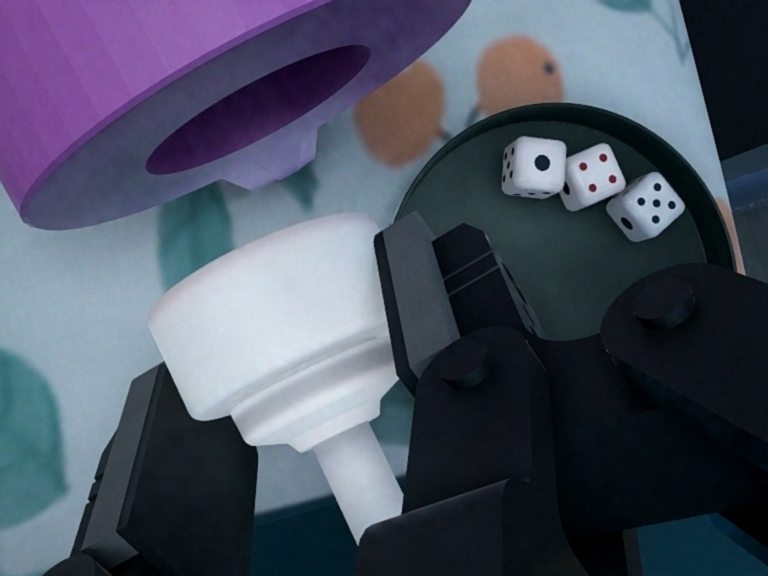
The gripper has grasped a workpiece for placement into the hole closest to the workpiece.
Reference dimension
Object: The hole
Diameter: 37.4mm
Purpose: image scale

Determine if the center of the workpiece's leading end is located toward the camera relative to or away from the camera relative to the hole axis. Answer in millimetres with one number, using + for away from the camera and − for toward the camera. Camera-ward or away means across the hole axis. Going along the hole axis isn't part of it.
-4.8
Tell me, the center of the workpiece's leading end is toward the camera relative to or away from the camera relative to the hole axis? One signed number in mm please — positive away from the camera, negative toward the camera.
-4.8
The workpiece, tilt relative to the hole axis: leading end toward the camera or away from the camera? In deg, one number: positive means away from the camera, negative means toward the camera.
11
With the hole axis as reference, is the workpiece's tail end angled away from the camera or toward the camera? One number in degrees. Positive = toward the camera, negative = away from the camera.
11
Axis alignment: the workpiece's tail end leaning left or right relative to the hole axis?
left
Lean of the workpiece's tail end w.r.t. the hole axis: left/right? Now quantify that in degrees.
left, 3°
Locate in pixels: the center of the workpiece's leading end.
(262, 271)
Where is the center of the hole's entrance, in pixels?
(260, 112)
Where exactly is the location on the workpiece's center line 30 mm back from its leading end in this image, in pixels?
(354, 462)
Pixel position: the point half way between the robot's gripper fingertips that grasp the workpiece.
(311, 363)
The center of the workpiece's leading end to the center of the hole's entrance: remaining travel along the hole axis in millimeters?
21.1 mm
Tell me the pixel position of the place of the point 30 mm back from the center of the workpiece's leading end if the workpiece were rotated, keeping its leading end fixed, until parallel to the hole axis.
(363, 454)
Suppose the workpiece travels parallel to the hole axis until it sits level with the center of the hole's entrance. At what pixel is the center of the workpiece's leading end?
(191, 141)
